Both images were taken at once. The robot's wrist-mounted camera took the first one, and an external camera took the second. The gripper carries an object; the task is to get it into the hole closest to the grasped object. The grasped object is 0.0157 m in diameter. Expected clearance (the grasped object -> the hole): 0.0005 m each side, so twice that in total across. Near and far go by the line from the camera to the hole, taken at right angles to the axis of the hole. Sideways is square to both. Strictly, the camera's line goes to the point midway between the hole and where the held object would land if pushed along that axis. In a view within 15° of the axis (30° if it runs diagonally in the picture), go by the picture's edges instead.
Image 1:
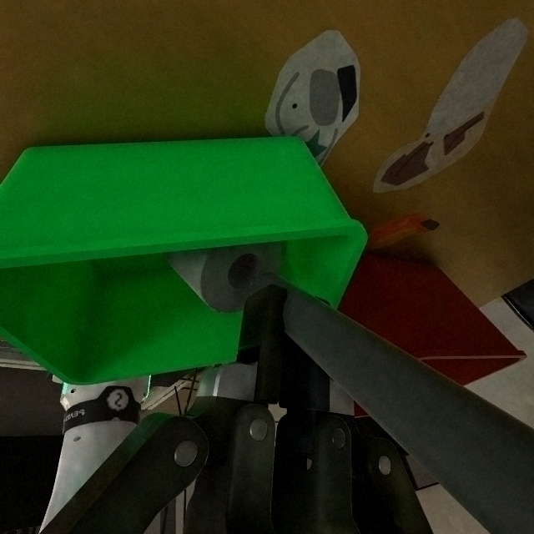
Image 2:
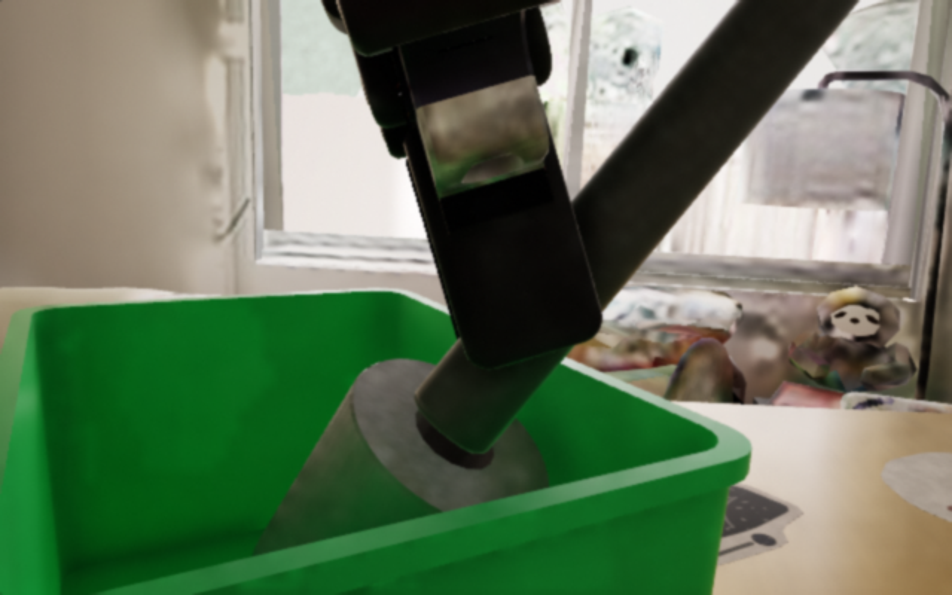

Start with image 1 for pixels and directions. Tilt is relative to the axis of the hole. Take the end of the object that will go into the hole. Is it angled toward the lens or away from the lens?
Away from the lens
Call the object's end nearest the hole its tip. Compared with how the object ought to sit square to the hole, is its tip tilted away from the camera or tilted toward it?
Away from the camera
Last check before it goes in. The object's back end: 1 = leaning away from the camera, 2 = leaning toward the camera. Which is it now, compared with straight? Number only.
2
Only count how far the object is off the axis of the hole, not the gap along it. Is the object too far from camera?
Yes
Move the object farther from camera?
No
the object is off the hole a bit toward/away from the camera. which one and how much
away, 10.3 mm
